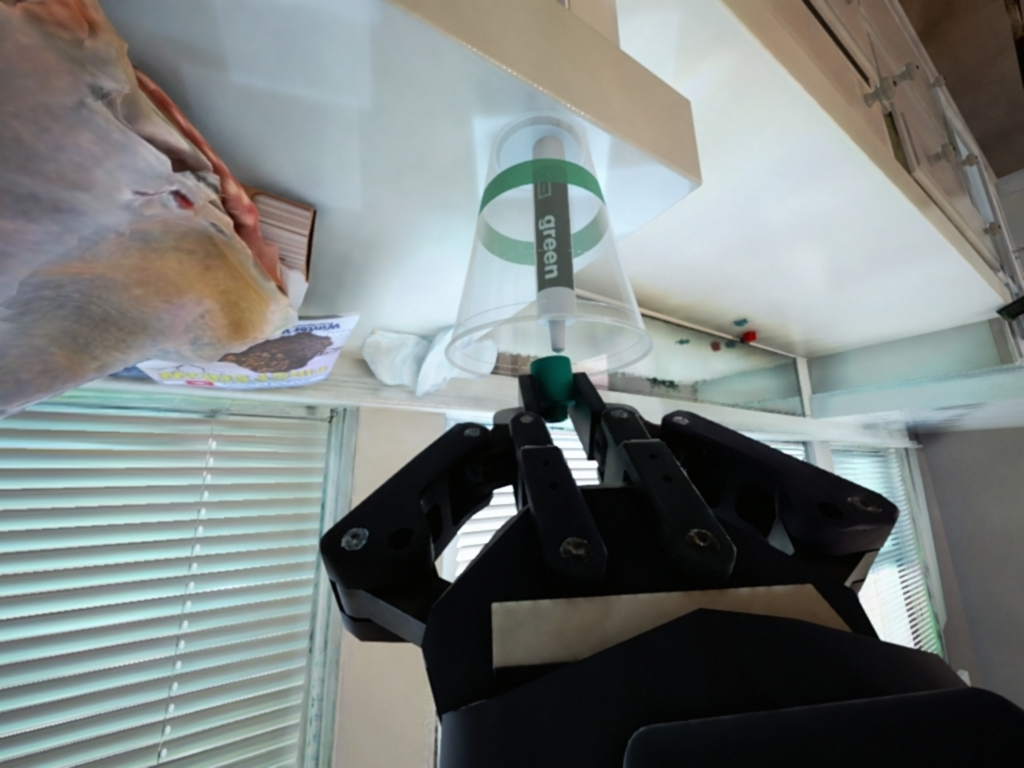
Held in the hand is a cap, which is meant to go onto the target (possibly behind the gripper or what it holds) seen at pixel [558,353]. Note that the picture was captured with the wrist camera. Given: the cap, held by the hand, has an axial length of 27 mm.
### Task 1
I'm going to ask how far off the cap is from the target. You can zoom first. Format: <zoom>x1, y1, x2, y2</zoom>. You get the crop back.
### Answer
<zoom>500, 340, 600, 440</zoom>
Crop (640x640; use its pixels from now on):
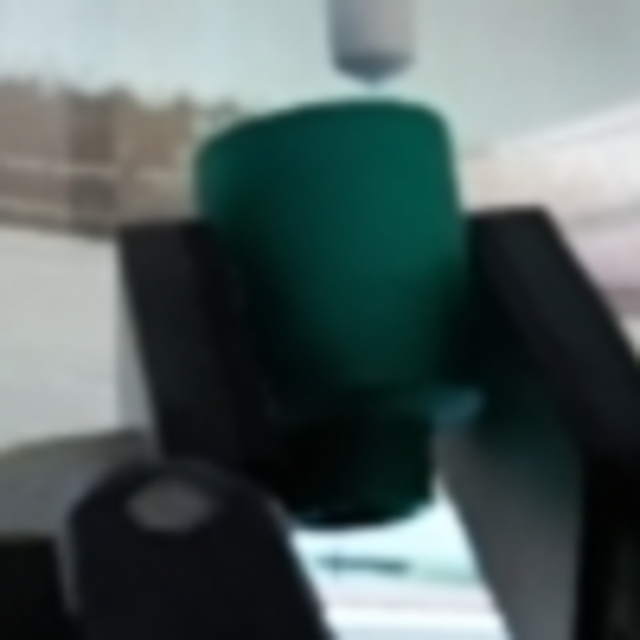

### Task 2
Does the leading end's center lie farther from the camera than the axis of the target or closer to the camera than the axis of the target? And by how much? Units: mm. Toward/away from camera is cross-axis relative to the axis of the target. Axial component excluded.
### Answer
2.2 mm farther

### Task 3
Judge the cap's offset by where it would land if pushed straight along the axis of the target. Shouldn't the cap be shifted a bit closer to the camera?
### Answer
Yes
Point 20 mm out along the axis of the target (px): (387, 367)
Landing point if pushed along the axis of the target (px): (316, 96)
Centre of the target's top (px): (374, 83)
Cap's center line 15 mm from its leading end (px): (339, 344)

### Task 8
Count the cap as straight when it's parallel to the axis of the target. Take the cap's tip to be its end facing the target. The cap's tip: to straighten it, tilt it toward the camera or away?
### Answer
Toward, by 4°.

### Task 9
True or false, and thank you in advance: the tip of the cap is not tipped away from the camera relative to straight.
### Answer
False
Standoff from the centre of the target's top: 3.1 mm
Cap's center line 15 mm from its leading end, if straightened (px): (327, 349)
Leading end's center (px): (318, 139)

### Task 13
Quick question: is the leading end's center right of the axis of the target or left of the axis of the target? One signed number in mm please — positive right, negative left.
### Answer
-4.0
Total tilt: 5 degrees
